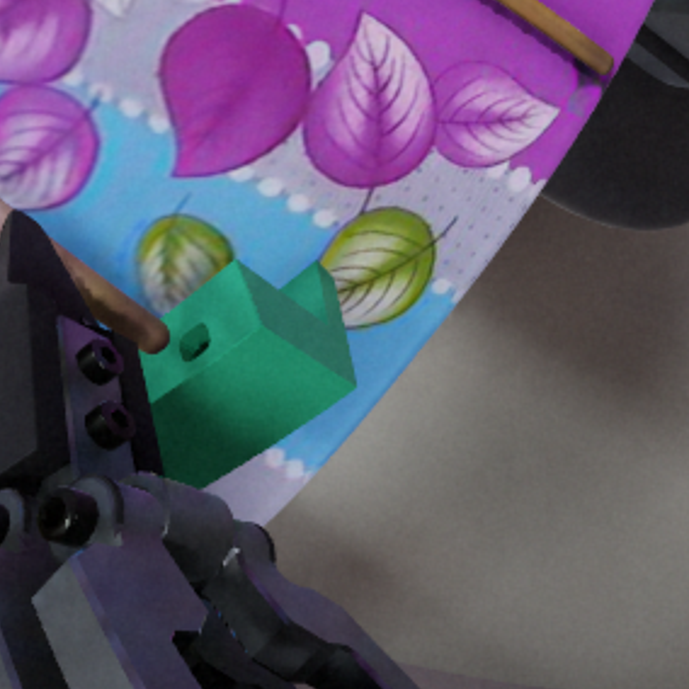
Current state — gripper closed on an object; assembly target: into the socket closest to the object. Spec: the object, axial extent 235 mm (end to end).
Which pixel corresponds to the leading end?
(164, 344)
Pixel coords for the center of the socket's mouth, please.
(194, 342)
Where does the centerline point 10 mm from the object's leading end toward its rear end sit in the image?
(126, 317)
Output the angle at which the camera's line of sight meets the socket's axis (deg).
49
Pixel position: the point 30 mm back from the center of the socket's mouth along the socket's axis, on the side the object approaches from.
(83, 273)
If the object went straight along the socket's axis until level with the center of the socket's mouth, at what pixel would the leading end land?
(179, 353)
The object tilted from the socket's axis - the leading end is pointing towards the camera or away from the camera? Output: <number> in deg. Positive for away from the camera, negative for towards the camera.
-11
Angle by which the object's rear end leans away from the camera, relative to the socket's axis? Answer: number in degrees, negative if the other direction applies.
11
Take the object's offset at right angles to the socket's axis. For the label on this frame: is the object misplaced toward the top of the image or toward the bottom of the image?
Bottom
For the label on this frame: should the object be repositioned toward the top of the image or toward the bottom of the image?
Top
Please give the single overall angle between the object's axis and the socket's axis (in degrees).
12
